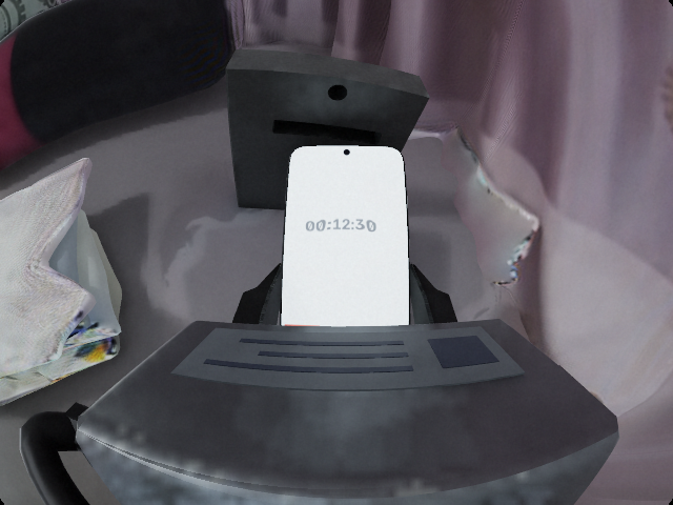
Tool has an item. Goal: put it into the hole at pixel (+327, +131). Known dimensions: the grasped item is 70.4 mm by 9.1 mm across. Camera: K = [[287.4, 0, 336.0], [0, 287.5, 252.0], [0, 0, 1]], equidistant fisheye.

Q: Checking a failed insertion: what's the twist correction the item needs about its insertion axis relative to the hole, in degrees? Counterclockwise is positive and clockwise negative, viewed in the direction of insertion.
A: -13.7°
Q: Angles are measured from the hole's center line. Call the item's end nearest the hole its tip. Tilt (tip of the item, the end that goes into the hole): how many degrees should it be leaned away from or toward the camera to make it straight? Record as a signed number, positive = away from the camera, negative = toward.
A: 15.6°
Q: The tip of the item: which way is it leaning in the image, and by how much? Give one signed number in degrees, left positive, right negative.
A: -4.0°
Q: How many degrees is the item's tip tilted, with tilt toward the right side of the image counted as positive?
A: 4.0°
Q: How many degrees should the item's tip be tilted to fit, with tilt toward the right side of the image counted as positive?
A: -4.0°
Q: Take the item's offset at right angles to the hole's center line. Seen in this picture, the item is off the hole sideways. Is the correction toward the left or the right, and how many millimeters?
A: Toward the left, 11.4 mm
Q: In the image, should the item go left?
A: Yes
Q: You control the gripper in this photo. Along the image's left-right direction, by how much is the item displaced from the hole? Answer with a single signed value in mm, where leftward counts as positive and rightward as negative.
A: -11.4 mm
